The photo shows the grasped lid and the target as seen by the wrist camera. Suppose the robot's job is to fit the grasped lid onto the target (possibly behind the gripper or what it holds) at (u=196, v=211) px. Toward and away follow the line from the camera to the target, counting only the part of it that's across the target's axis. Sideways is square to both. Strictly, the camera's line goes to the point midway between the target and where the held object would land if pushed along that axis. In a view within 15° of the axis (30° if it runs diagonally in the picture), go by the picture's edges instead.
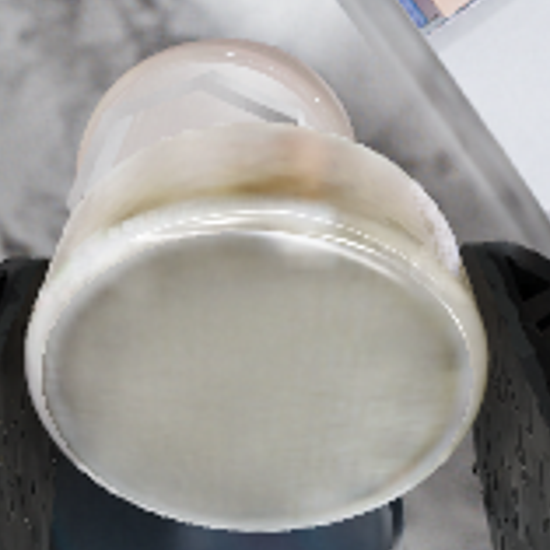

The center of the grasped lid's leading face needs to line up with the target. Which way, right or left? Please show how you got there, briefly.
Leading end at [257, 296], target at [196, 211]
Gap along the axis ≈ 16.8 mm
Pushed straight on, it lands at [272, 243]
Its miss has a component of 82.3 px right
Scale that way ≈ 9.46 px/mm
Offset = 82.3 / 9.46 = 8.7 mm
=> left

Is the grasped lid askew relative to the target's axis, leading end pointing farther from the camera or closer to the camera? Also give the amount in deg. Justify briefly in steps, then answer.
Leading end at [257, 296]
10 mm back along its center line: [256, 378]
If it were straight, that would be at [245, 341]
The difference has a component of 31.9 px farther from the camera
At about 12.13 px/mm, that's 31.9 / 12.13 = 2.6 mm
Its tail end leans asin(2.6 / 10) = 15° that way, so its leading end points closer to the camera
=> closer, 15 deg

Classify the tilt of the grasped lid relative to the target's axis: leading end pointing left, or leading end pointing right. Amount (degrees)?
left, 12 deg

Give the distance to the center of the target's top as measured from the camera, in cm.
8.4 cm

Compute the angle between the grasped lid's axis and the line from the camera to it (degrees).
39 deg

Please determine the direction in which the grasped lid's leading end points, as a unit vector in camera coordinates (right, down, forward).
[-0.03, -0.42, 0.91]
